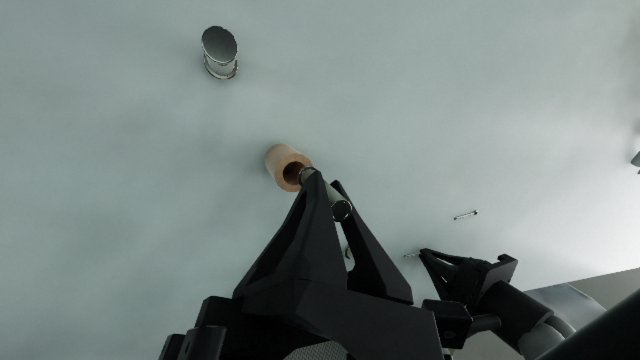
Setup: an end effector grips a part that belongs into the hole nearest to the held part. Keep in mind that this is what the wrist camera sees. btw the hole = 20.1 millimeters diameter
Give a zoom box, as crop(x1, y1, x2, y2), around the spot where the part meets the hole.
crop(270, 130, 380, 240)
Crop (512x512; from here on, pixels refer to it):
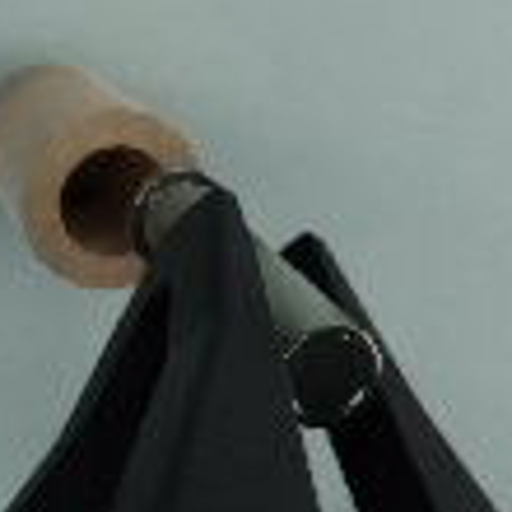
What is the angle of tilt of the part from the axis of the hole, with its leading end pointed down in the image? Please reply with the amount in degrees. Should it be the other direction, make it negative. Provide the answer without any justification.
1
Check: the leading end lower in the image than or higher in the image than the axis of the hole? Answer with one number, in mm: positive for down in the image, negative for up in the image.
-0.3
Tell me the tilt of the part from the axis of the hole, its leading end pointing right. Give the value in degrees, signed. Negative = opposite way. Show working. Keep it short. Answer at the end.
Leading end at (177, 217)
50 mm back along its center line: (288, 334)
If it were straight, that would be at (311, 334)
The difference has a component of 23.6 px left
At about 7.52 px/mm, that's 23.6 / 7.52 = 3.1 mm
Its tail end leans asin(3.1 / 50) = 4° that way, so its leading end points right
Answer: 4
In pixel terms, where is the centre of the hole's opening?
(116, 202)
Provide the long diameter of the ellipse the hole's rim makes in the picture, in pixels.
116 px
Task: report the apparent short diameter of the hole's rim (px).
107 px
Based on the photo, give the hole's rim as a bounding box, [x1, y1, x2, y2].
[59, 146, 171, 257]
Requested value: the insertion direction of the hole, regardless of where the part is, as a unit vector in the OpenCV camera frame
[-0.37, -0.30, 0.88]
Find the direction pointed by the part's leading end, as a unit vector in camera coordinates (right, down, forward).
[-0.32, -0.30, 0.90]
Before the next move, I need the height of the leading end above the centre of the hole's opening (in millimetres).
12.8 mm
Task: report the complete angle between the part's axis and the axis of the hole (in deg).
4 degrees
